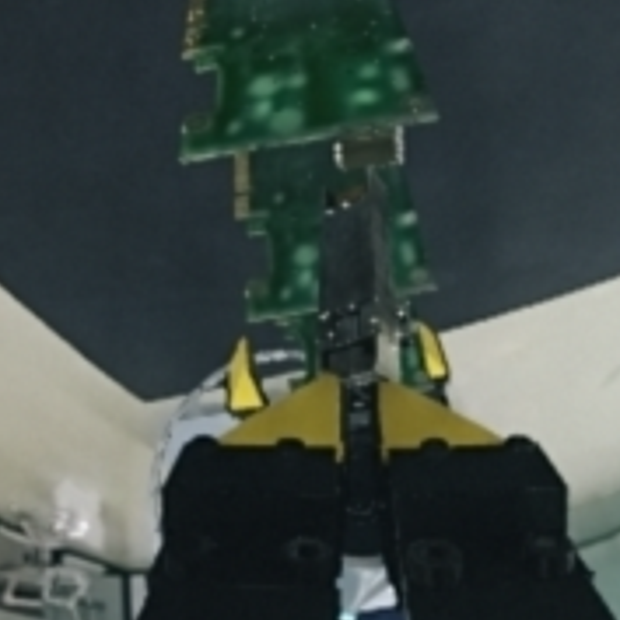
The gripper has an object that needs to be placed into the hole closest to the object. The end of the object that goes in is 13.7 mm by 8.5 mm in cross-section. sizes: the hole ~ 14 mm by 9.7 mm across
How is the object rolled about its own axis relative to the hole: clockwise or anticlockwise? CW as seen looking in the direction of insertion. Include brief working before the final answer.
Across its leading end, its midline runs from (330, 195) to (379, 174)
Matched to the hole, that would run from (326, 187) to (382, 183)
So it's rolled about 24° anticlockwise
Answer: anticlockwise
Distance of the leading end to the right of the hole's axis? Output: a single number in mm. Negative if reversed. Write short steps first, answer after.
Leading end at (354, 185), hole at (368, 152)
Gap along the axis ≈ 4.8 mm
Pushed straight in, it lands at (351, 171)
Its miss has a component of 20.7 px to the left
Scale that way ≈ 4.07 px/mm
Offset = 20.7 / 4.07 = 5.1 mm
Answer: -5.1
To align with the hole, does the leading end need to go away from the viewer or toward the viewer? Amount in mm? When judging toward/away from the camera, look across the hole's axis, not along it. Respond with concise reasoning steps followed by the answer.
Leading end at (354, 185), hole at (368, 152)
Gap along the axis ≈ 4.8 mm
Pushed straight in, it lands at (351, 171)
Its miss has a component of 15.0 px away from the viewer
Scale that way ≈ 2.88 px/mm
Offset = 15.0 / 2.88 = 5.2 mm
Answer: toward, 5.2 mm
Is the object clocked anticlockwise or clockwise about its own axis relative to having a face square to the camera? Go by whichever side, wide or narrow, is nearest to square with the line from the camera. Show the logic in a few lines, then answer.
Across its leading end, its midline runs from (330, 195) to (379, 174)
Square to the camera, that would run from (326, 185) to (382, 184)
So it's rolled about 29° anticlockwise
Answer: anticlockwise
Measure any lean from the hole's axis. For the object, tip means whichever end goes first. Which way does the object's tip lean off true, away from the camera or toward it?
Away
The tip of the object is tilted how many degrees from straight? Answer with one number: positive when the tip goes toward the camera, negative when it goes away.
-5°
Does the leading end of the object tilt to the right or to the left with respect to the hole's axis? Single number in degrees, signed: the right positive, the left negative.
7
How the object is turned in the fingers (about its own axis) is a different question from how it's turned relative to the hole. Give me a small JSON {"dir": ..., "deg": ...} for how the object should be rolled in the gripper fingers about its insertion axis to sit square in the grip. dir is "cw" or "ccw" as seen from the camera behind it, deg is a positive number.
{"dir": "cw", "deg": 31}
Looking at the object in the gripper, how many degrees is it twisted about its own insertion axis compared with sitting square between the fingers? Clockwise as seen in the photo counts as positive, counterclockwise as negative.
-31°
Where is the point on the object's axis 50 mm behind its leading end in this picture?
(357, 362)
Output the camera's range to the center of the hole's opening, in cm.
15.2 cm
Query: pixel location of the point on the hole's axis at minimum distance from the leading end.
(371, 166)
